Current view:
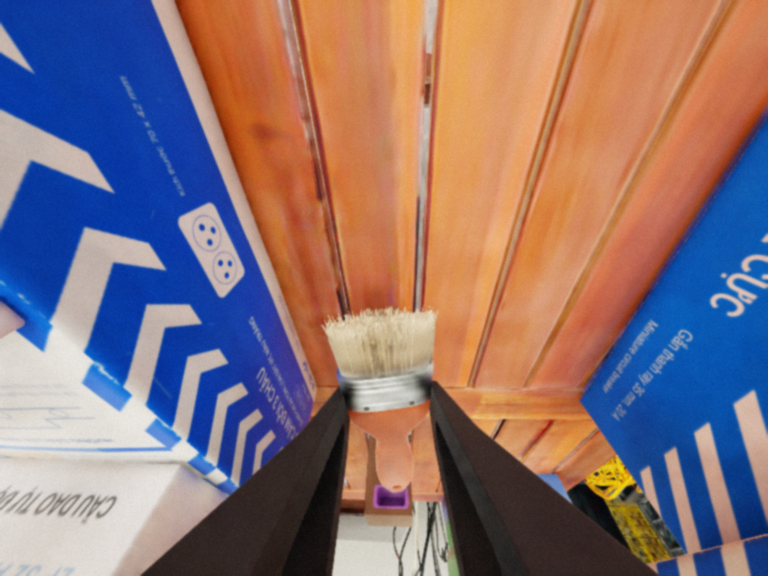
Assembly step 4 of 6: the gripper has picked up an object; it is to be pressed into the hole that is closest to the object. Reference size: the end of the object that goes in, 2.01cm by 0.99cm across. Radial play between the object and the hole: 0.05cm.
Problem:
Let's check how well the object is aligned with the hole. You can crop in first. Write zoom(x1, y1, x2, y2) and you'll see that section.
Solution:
zoom(340, 450, 440, 550)
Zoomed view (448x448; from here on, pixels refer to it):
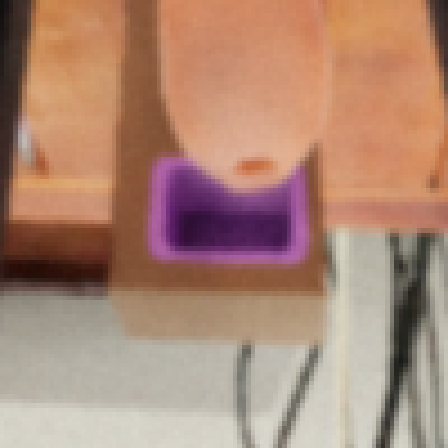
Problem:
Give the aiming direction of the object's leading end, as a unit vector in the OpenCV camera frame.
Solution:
[0.06, 0.81, 0.58]
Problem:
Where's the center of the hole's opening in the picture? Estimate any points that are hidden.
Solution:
[227, 208]
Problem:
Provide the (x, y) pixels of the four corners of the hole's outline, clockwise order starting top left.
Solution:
[167, 166], [289, 168], [291, 253], [164, 250]
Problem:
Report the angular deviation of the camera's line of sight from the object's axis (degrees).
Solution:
14 deg
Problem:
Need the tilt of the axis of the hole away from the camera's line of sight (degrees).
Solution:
13 deg
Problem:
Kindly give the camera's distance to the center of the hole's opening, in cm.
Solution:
24.0 cm
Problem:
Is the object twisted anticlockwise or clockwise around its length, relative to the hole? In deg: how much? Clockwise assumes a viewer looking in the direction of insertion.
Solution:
Anticlockwise, 7 deg
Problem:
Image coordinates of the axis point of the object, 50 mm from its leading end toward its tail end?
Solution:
[242, 37]
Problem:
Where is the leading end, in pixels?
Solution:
[254, 163]
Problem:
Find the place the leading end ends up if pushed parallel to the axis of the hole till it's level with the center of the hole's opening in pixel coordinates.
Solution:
[258, 206]
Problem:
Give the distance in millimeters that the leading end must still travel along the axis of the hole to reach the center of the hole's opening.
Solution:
Hard to tell from nearly end-on: probably 11 to 36 mm. A side view would settle it.
